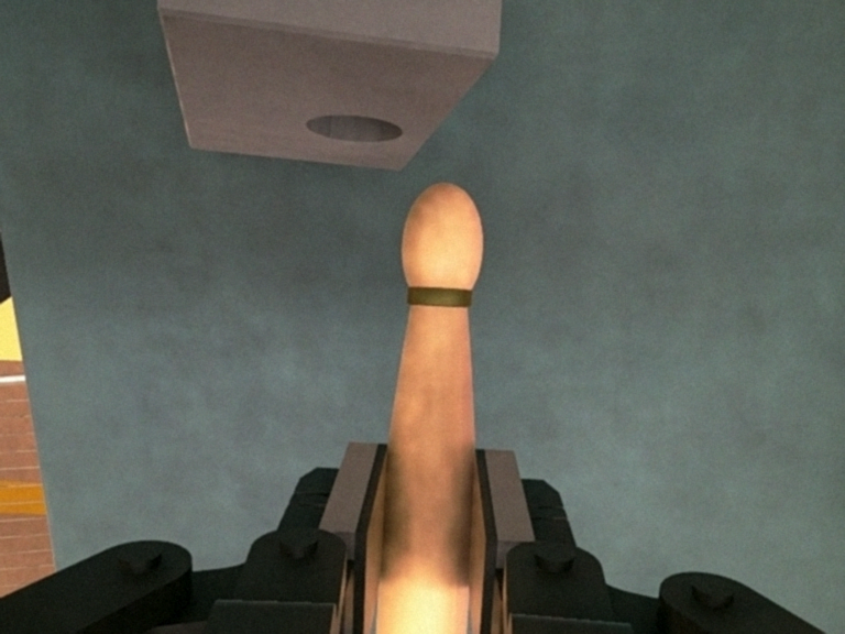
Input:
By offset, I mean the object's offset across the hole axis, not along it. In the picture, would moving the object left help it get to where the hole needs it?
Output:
Yes
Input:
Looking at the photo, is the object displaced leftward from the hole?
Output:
No
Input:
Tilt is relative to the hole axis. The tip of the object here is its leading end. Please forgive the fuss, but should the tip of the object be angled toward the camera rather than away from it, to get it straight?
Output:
No
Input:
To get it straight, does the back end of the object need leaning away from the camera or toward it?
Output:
Toward the camera
